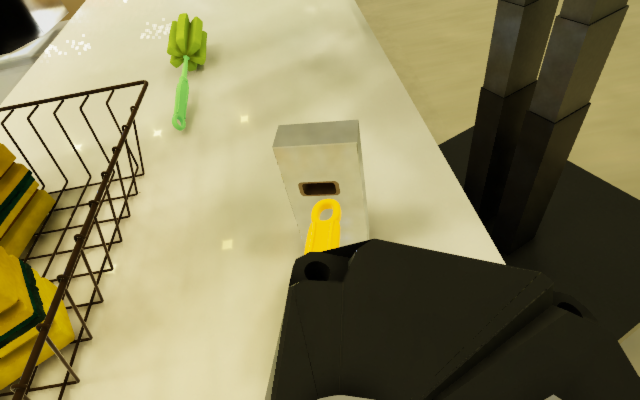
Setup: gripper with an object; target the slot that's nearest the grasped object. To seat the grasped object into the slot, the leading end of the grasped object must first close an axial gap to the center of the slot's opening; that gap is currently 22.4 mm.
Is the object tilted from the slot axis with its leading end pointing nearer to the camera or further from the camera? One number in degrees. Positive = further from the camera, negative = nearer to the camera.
7

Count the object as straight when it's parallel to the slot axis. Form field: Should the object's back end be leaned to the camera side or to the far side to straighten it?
The back end should be leaned 7° to the far side.

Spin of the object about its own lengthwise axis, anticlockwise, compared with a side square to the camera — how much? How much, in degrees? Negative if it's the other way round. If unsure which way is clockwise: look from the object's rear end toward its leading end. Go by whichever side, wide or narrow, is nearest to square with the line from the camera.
17

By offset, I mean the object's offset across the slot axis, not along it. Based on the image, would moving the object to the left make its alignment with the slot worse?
No

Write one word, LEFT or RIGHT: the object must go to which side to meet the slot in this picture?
LEFT

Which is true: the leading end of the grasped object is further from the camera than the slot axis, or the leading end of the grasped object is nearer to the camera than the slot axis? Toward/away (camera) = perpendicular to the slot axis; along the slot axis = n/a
nearer

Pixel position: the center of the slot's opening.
(319, 188)

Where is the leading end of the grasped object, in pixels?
(327, 201)

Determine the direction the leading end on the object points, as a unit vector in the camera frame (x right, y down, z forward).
[0.10, -0.66, 0.75]

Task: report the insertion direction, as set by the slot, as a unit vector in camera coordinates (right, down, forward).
[0.10, -0.74, 0.67]

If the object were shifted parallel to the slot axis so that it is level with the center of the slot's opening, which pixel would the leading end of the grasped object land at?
(330, 176)
